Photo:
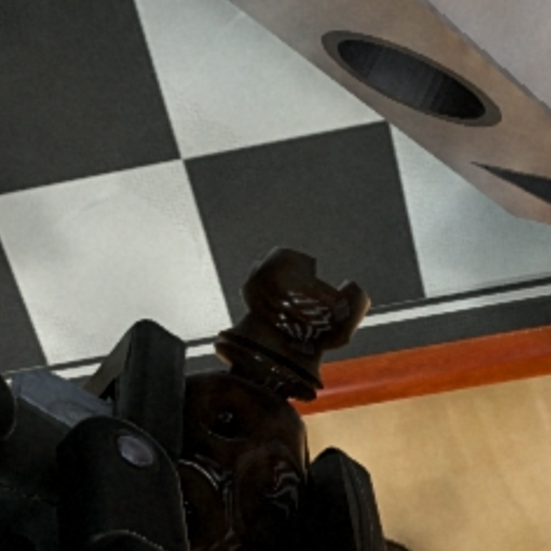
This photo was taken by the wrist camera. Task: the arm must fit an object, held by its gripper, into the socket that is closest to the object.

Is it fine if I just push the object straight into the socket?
Not yet. Swing the object's tail end 9.0° further from the camera, pivoting on its leading end. Then slide it straight in.
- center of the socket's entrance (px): (410, 80)
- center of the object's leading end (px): (317, 274)
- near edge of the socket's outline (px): (420, 59)
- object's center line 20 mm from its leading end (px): (249, 406)
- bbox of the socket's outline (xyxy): [336, 39, 485, 119]
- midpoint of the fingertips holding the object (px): (213, 448)
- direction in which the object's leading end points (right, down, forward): [0.45, -0.85, 0.28]
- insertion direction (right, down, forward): [0.43, -0.89, 0.13]
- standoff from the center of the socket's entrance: 2.95 cm
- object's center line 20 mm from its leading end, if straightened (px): (252, 410)
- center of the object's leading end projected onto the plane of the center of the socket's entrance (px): (408, 81)
